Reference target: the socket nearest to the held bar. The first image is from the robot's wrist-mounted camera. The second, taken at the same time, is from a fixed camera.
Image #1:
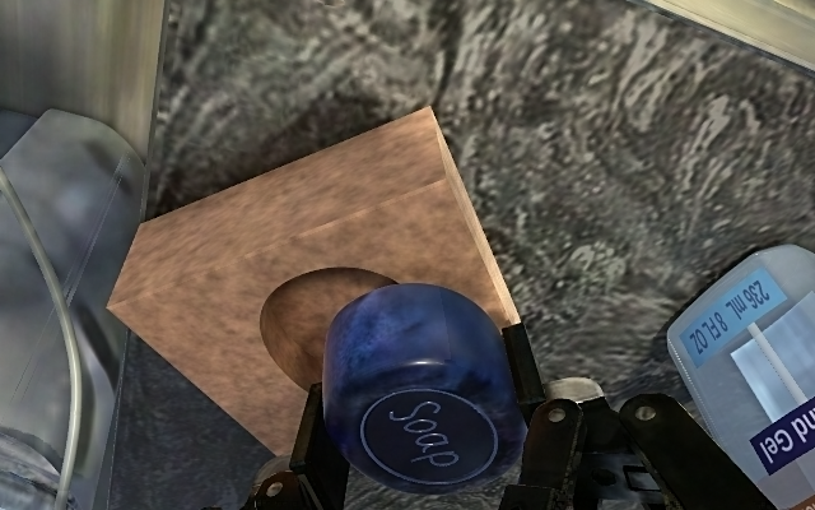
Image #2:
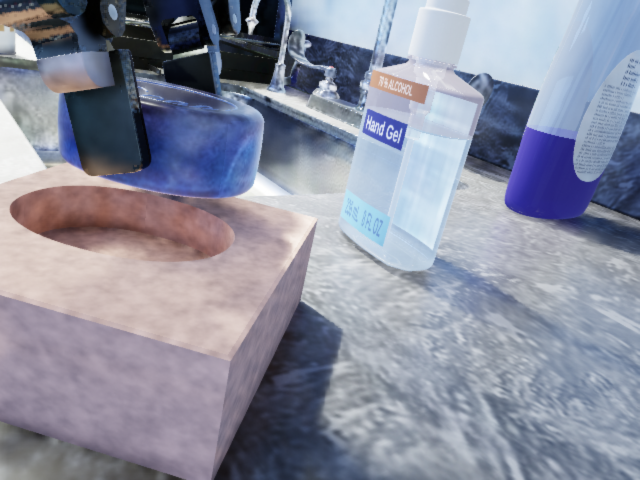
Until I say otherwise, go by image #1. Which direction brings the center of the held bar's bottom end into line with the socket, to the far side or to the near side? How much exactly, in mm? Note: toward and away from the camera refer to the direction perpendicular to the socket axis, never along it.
8 mm to the far side

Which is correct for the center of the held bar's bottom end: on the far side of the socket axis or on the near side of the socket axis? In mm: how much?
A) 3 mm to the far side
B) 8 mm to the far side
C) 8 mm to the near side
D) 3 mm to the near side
C

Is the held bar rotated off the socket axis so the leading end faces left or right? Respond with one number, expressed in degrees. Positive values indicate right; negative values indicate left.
0

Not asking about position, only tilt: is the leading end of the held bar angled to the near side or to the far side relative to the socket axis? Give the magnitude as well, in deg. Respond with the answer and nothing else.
0 degrees

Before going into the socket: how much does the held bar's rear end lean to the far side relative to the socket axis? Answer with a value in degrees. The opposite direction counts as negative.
0
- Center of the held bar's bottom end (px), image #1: [420, 358]
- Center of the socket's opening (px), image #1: [357, 347]
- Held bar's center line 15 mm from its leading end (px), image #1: [425, 398]
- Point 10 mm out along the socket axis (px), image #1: [357, 370]
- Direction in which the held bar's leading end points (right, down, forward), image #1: [-0.09, -0.67, 0.74]
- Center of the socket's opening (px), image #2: [127, 219]
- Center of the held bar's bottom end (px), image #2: [159, 169]
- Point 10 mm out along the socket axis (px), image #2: [129, 192]
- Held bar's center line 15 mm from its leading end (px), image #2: [162, 131]
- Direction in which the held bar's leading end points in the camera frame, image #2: [-0.20, 0.91, 0.37]
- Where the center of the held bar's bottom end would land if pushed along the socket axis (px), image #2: [156, 202]
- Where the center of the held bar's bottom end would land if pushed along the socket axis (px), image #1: [416, 327]
